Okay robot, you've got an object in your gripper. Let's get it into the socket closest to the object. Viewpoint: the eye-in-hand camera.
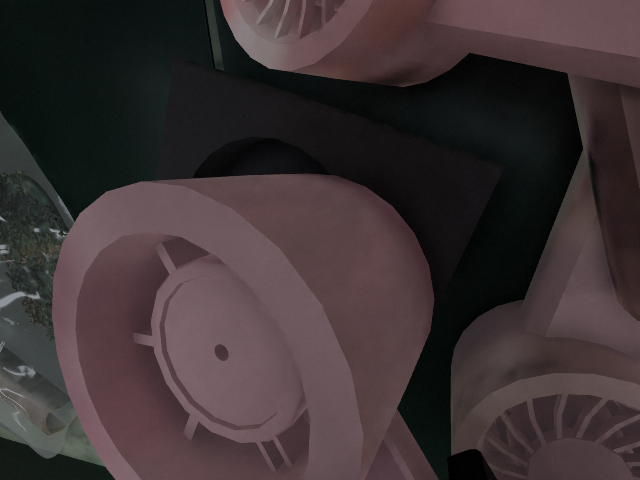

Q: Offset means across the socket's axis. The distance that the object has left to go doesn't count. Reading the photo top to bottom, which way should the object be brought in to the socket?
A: Toward the top
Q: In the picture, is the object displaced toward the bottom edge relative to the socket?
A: Yes
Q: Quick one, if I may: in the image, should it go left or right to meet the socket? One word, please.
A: left
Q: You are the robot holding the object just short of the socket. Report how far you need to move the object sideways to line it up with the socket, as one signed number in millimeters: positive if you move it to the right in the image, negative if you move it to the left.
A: -27 mm
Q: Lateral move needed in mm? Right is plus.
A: -27 mm
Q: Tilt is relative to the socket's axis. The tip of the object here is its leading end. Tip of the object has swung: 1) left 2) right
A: 2
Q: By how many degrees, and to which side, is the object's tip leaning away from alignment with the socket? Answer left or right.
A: 7 degrees, right
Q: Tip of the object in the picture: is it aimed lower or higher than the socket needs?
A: lower
